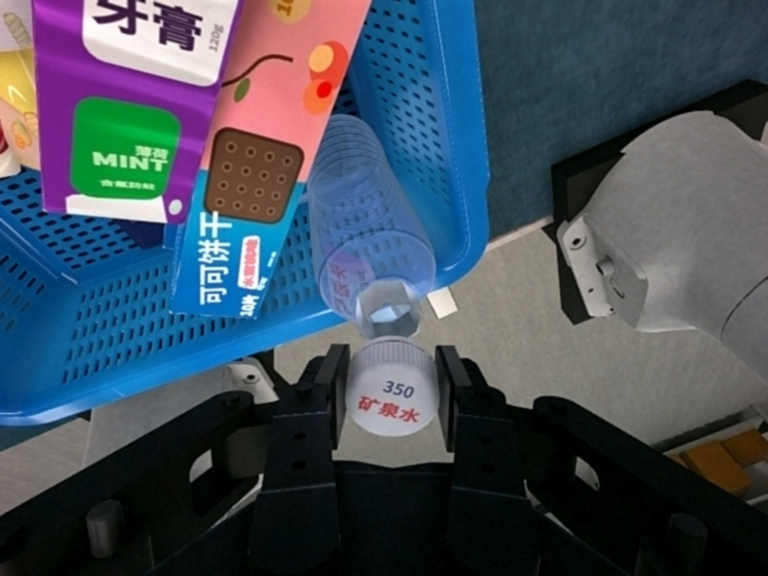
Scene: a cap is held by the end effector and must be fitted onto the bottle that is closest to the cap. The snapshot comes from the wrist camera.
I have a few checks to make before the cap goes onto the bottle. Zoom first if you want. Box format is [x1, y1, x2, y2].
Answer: [320, 290, 510, 480]
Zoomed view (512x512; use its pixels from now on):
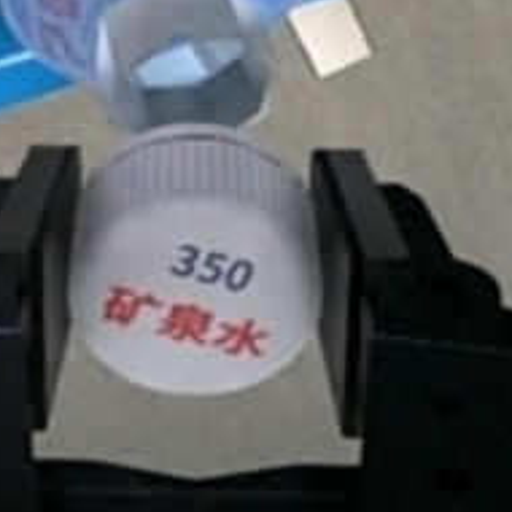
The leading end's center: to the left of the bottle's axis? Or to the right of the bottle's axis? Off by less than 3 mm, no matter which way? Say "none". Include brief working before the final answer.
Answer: Leading end at (194, 220), bottle at (195, 95)
Gap along the axis ≈ 20.7 mm
Pushed straight on, it lands at (165, 112)
Its miss has a component of 33.5 px left
Scale that way ≈ 6.54 px/mm
Offset = 33.5 / 6.54 = 5.1 mm
So: Left
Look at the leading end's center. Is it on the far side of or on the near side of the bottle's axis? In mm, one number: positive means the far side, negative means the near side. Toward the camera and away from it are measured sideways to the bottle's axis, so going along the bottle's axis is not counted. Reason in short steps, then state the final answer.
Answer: Leading end at (194, 220), bottle at (195, 95)
Gap along the axis ≈ 20.7 mm
Pushed straight on, it lands at (165, 112)
Its miss has a component of 8.6 px to the far side
Scale that way ≈ 4.35 px/mm
Offset = 8.6 / 4.35 = 2.0 mm
So: 2.0
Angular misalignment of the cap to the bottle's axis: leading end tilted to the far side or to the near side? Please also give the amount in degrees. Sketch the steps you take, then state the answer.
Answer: If it were straight, the cap would be seen about 55° from end-on
It's seen about 38° from end-on
Its tail end leans 55 - 38 = 17° to the near side, so its leading end points to the far side
So: Far side, 17 degrees
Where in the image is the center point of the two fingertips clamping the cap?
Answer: (194, 228)
